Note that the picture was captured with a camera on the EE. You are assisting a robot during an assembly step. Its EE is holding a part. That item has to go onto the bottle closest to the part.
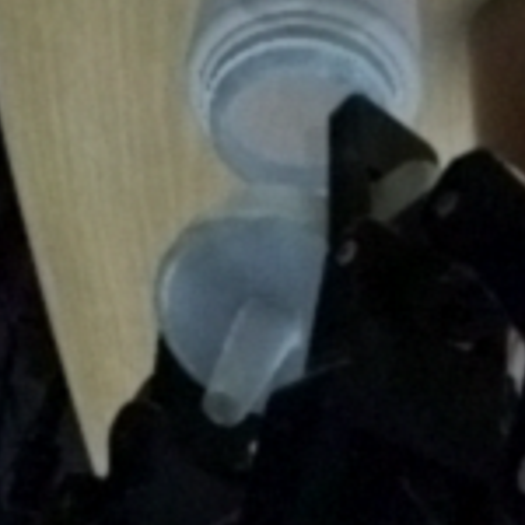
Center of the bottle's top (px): (298, 135)
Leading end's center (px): (285, 290)
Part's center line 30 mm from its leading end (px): (229, 394)
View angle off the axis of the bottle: 41.5 deg
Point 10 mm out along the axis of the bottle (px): (295, 171)
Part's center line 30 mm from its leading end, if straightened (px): (272, 442)
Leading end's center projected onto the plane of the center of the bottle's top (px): (297, 151)
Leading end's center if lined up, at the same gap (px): (286, 275)
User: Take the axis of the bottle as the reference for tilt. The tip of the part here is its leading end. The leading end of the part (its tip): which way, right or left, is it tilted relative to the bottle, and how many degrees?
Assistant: Right, 12.9°
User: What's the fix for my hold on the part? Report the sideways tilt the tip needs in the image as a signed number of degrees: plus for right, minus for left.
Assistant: -12.9°
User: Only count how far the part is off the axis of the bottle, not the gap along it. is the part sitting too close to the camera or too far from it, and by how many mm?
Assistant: too far from the camera, 4 mm
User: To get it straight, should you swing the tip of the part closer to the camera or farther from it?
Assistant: closer
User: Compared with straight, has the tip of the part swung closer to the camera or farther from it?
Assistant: farther
